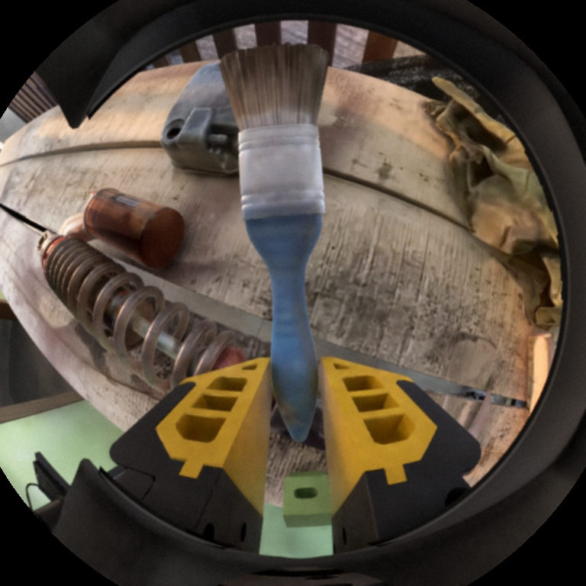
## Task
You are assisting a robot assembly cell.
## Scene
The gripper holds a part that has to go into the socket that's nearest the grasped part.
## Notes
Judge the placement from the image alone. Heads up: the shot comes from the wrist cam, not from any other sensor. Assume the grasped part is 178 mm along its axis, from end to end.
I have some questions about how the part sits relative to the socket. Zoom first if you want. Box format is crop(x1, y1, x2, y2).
crop(210, 360, 390, 540)
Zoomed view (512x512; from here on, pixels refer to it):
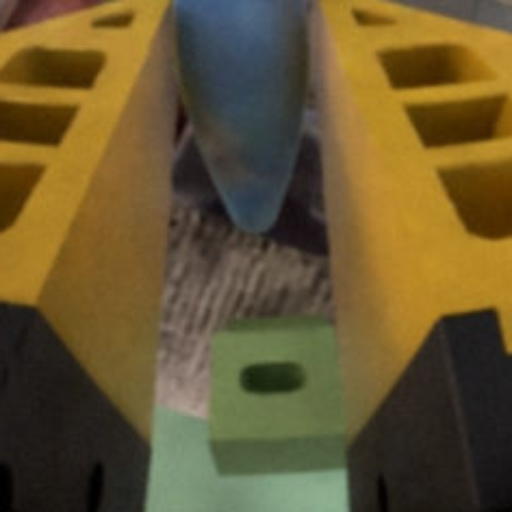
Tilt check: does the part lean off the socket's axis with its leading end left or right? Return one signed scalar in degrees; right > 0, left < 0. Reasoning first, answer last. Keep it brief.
Leading end at (255, 228)
30 mm back along its center line: (246, 105)
If it were straight, that would be at (242, 98)
The difference has a component of 3.5 px right
At about 6.54 px/mm, that's 3.5 / 6.54 = 0.5 mm
Its rear end leans asin(0.5 / 30) = 1° that way, so its leading end points left
Answer: -1
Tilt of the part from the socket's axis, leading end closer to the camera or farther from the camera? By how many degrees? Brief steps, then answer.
If it were straight, the part would be seen about 43° from end-on
It's seen about 40° from end-on
Its rear end leans 43 - 40 = 3° closer to the camera, so its leading end points farther from the camera
Answer: farther, 3°
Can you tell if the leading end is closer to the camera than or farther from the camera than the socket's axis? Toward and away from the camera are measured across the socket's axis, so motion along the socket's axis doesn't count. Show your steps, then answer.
Leading end at (255, 228), socket at (273, 377)
Gap along the axis ≈ 41.7 mm
Pushed straight in, it lands at (269, 348)
Its miss has a component of 29.1 px farther from the camera
Scale that way ≈ 3.62 px/mm
Offset = 29.1 / 3.62 = 8.0 mm
Answer: farther
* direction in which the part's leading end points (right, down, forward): [0.06, 0.97, 0.24]
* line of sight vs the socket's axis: 31°
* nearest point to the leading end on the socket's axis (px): (260, 260)
